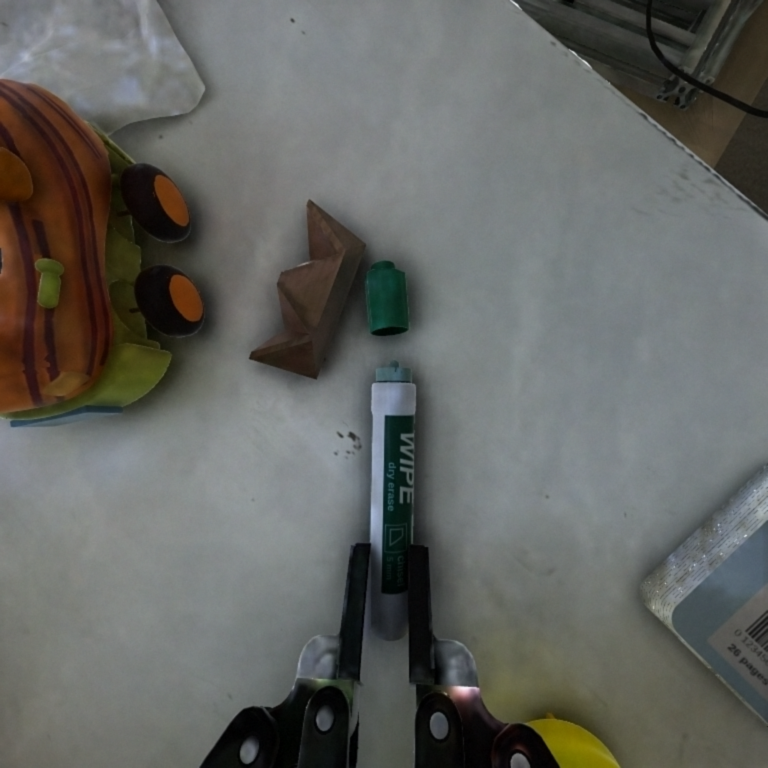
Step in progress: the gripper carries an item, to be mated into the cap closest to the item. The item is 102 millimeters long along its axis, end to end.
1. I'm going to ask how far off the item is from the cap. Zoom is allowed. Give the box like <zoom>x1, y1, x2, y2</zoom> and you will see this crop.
<zoom>280, 310, 480, 510</zoom>
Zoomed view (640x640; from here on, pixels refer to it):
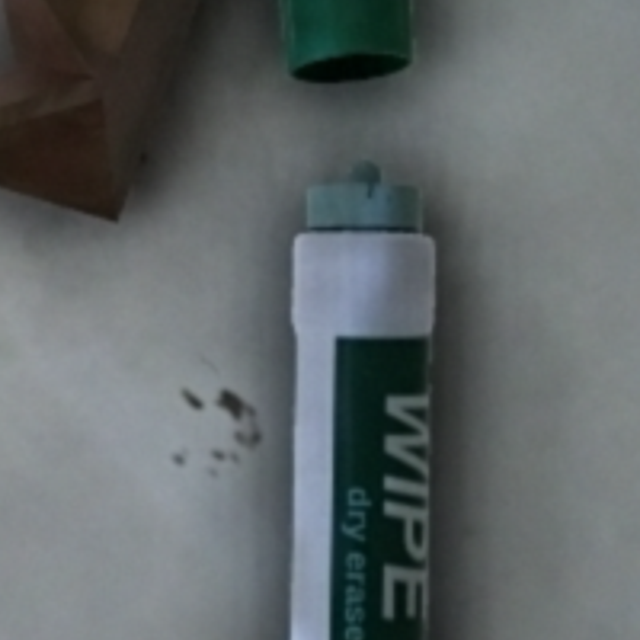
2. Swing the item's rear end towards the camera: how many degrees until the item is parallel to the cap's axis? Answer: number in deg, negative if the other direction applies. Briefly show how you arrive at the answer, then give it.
If it were straight, the item would be seen about 83° from end-on
It's seen about 83° from end-on
Its rear end leans 83 - 83 = 0°
Answer: 0
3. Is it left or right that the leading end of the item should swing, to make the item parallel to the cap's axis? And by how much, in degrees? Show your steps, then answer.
Leading end at [366, 159]
50 mm back along its center line: [359, 569]
If it were straight, that would be at [408, 567]
The difference has a component of 48.7 px left
At about 8.25 px/mm, that's 48.7 / 8.25 = 5.9 mm
Its rear end leans asin(5.9 / 50) = 7° that way, so its leading end points right
Answer: left, 7°
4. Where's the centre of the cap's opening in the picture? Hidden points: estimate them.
[350, 68]
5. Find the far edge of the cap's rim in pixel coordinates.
[351, 81]
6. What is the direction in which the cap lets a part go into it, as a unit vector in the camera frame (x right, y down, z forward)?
[-0.10, -0.99, 0.06]
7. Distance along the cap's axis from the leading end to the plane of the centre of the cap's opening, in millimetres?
11.9 mm
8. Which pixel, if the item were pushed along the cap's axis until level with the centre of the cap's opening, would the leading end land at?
[356, 65]
